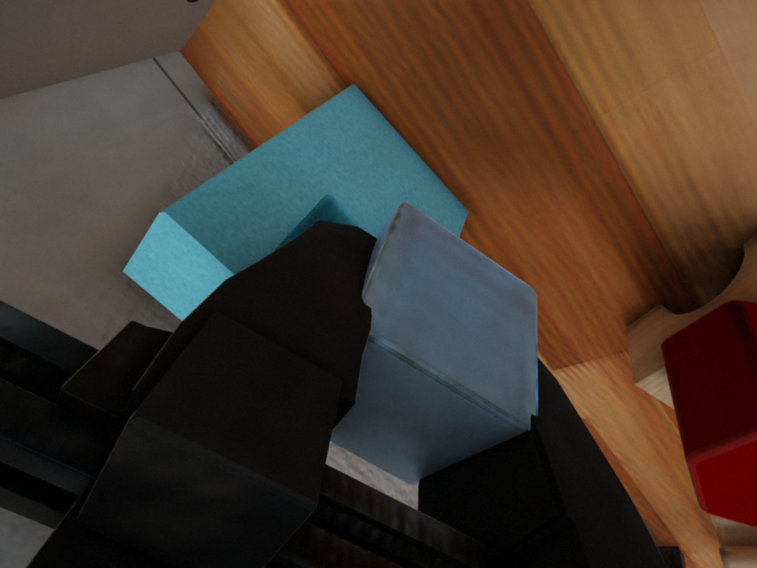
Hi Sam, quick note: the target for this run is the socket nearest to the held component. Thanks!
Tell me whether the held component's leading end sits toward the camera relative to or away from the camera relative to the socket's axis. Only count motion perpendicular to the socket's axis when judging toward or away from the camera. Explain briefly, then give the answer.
Leading end at (368, 381), socket at (350, 270)
Gap along the axis ≈ 4.4 mm
Pushed straight in, it lands at (354, 388)
Its miss has a component of 58.6 px toward the camera
Scale that way ≈ 3.22 px/mm
Offset = 58.6 / 3.22 = 18.2 mm
Answer: Toward
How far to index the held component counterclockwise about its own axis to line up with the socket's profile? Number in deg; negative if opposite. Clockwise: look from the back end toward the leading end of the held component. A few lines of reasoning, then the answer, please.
Across its leading end, its midline runs from (302, 343) to (430, 418)
Matched to the socket, that would run from (305, 337) to (429, 424)
So it's rolled about 6° counterclockwise
Answer: -6
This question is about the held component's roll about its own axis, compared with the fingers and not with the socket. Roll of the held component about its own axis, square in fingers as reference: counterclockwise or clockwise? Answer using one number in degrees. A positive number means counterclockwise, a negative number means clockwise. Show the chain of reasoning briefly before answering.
Across its leading end, its midline runs from (302, 343) to (430, 418)
Square in the fingers, that would run from (302, 344) to (431, 416)
So it's rolled about 1° clockwise
Answer: -1
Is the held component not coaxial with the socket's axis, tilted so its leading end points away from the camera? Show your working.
Leading end at (368, 381)
20 mm back along its center line: (427, 333)
If it were straight, that would be at (444, 344)
The difference has a component of 6.7 px toward the camera
At about 3.62 px/mm, that's 6.7 / 3.62 = 1.9 mm
Its back end leans asin(1.9 / 20) = 5° that way, so its leading end points away from the camera
Answer: Yes
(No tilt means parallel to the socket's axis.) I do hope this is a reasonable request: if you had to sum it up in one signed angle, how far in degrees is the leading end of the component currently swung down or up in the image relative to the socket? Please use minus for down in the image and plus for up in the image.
-9°
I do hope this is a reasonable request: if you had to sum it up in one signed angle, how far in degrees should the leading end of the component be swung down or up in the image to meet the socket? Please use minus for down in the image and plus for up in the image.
+9°
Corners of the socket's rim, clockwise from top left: (328, 191), (414, 278), (375, 362), (264, 259)
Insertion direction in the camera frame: [-0.65, 0.44, 0.62]
